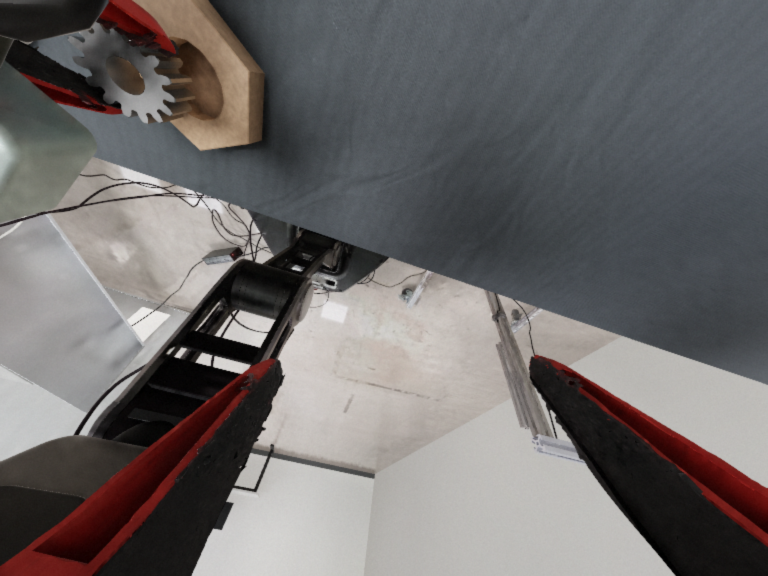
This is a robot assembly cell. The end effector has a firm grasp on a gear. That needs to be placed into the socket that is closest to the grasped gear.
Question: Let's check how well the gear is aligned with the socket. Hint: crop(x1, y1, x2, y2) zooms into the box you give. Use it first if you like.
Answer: crop(80, 0, 270, 190)
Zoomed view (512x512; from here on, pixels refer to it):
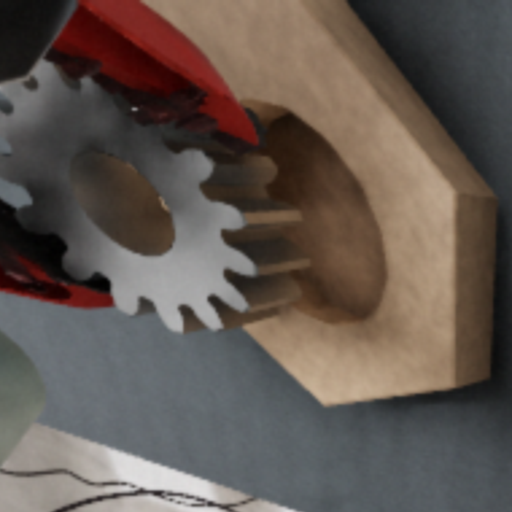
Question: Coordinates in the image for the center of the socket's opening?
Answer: (300, 222)
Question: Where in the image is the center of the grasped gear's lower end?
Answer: (199, 204)
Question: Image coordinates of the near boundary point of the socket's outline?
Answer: (380, 227)
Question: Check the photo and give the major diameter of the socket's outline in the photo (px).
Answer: 255
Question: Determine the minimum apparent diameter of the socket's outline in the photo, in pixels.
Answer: 136
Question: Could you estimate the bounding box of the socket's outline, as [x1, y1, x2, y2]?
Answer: [207, 98, 387, 325]
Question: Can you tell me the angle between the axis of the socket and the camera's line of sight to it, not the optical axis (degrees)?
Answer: 39
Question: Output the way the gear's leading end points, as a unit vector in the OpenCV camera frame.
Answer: [-0.14, -0.69, 0.71]
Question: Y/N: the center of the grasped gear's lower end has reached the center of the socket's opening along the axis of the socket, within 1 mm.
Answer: No
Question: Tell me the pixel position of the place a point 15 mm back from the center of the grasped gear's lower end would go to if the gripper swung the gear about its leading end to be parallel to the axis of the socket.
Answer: (136, 199)
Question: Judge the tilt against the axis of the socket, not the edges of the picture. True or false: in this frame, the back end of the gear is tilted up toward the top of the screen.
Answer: False
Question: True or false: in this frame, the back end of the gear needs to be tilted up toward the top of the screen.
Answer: True
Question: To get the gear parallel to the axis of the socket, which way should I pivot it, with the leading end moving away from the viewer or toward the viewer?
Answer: Toward
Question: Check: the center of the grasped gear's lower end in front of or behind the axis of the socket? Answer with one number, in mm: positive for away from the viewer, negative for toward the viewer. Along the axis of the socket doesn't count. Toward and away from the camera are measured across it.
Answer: 7.3
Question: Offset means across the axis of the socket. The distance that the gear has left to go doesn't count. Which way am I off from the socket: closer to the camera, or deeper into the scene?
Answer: Deeper into the scene.
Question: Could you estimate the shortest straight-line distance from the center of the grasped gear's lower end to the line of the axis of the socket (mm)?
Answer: 7.6
